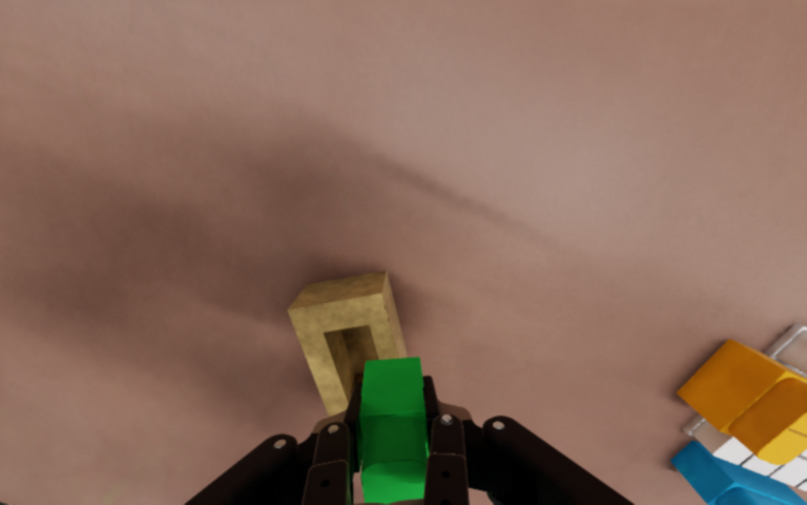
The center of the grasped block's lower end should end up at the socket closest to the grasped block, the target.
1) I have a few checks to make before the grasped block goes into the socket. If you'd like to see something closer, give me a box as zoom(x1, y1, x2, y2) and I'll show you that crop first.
zoom(300, 215, 590, 505)
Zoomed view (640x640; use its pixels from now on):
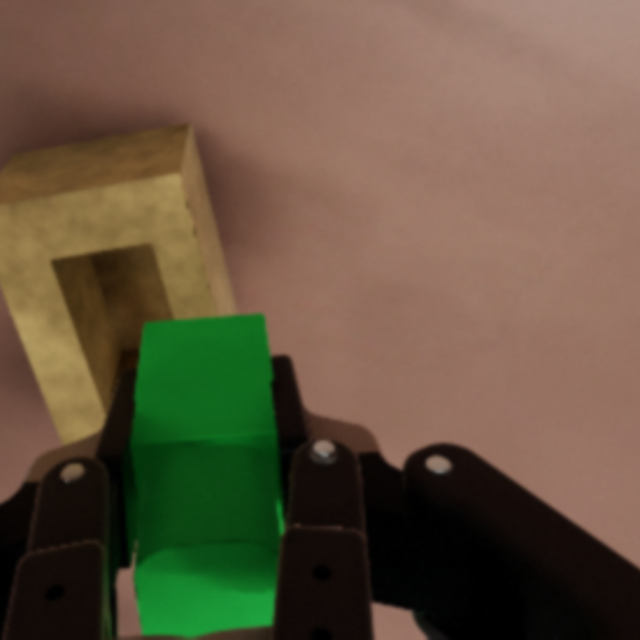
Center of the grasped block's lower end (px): [212, 411]
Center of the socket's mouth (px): [127, 334]
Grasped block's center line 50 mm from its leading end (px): [216, 616]
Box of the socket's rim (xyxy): [50, 242, 197, 415]
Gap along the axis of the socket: 29.5 mm
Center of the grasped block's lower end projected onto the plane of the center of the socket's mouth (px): [216, 334]
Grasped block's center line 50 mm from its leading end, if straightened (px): [201, 619]
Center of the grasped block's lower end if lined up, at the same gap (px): [108, 410]
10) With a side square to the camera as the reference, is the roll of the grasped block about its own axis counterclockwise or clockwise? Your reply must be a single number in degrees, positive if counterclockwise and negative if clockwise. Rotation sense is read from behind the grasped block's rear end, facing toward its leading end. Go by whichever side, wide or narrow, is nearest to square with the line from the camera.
3
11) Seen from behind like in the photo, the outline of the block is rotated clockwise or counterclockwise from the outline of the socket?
clockwise
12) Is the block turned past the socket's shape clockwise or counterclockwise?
clockwise
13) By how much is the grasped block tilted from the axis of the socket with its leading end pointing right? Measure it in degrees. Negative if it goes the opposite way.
-3
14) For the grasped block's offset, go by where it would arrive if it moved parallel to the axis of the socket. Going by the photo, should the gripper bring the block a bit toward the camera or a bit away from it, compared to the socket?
A bit away from the camera, 4.5 mm.
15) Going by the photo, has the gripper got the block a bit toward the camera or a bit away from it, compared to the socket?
A bit toward the camera, 4.5 mm.
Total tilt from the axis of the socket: 4°
